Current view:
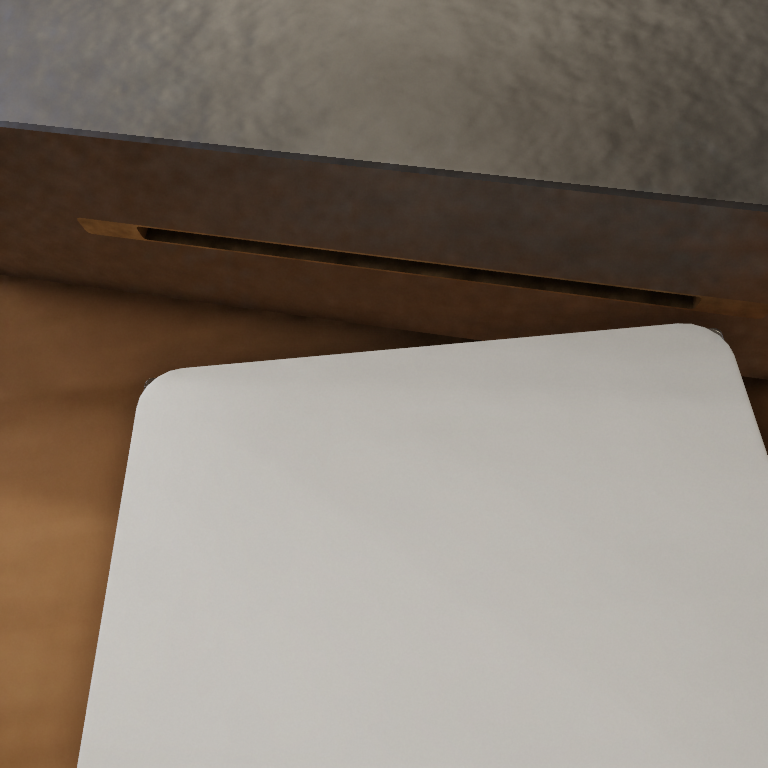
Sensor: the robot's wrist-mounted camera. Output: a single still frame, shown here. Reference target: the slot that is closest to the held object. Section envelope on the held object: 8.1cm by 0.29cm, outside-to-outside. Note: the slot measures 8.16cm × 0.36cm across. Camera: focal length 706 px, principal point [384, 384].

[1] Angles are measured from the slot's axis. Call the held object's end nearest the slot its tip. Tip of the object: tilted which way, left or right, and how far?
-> 11.2° to the left

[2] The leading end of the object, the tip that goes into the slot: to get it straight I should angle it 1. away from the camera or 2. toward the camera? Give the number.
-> 2

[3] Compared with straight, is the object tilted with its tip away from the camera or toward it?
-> It's tilted with its tip away from the camera.

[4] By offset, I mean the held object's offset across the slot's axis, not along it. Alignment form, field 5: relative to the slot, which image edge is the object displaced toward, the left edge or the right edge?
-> Right edge

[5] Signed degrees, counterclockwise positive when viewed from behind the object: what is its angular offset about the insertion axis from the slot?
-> +4.3

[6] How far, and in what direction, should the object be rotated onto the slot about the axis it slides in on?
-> 4.3 degrees clockwise

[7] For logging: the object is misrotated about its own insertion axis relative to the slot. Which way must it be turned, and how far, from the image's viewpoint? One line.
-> clockwise 4.3 degrees

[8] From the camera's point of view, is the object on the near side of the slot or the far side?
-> The far side.
